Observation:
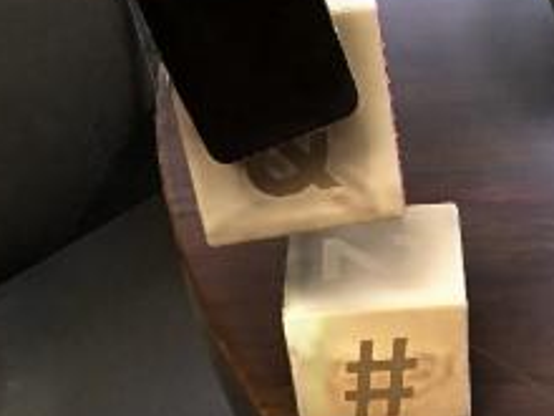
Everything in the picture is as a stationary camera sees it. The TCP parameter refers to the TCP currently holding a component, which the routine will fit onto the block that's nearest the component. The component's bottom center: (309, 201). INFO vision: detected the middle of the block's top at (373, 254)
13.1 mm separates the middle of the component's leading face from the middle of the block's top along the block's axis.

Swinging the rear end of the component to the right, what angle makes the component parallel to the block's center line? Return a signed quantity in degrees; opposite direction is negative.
3
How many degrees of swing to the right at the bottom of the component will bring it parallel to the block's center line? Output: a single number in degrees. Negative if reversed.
-3
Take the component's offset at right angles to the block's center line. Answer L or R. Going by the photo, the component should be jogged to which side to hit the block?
R
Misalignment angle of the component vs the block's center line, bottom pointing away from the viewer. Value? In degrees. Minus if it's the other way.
-13
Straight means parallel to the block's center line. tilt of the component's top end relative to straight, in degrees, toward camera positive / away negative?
-13°
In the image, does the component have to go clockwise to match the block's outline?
Yes.
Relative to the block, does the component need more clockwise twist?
Yes.
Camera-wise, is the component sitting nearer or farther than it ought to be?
nearer
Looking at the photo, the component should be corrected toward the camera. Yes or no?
No
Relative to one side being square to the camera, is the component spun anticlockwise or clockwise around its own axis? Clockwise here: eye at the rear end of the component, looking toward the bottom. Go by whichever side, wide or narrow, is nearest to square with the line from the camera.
Clockwise
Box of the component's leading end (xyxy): [206, 158, 407, 250]
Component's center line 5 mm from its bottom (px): (303, 170)
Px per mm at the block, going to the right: 6.0
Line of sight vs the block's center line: 55°
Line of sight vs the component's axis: 72°
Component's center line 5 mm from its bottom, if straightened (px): (305, 173)
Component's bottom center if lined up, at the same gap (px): (366, 184)
